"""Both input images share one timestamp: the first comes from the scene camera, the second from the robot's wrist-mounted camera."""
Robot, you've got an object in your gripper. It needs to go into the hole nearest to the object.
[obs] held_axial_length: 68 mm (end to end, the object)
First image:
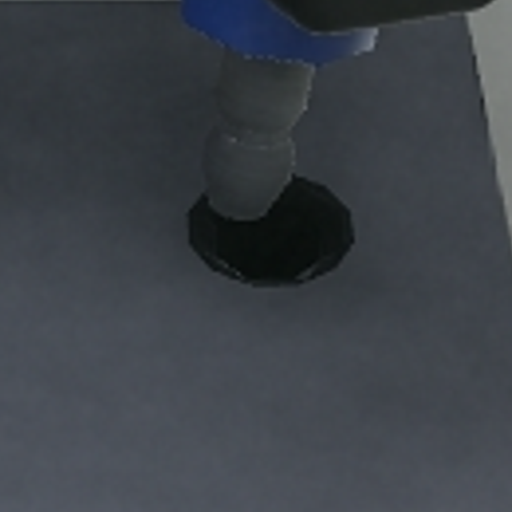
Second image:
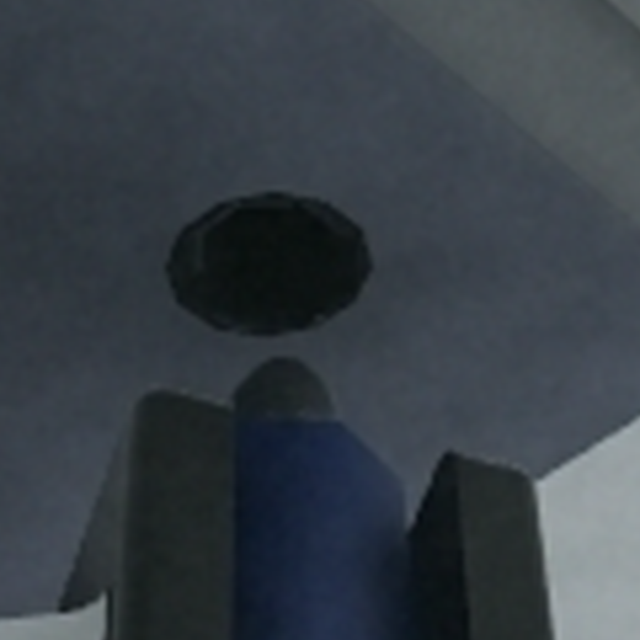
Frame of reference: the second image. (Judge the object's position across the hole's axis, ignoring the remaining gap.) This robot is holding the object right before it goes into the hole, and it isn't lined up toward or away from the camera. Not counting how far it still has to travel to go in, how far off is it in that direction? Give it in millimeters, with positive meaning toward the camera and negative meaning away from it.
-5.8 mm
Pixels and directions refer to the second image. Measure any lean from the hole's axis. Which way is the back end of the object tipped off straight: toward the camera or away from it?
The back end is tipped toward the camera.
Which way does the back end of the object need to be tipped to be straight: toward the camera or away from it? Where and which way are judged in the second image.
The back end needs to be tipped away from the camera.
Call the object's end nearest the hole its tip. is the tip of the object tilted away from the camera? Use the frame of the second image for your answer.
yes
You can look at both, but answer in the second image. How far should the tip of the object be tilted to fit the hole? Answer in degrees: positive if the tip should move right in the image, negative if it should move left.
-2°
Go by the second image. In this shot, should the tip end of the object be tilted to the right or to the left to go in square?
It should be tilted to the left.
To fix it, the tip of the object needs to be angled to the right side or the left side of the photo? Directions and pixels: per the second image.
It needs to be angled to the left side.
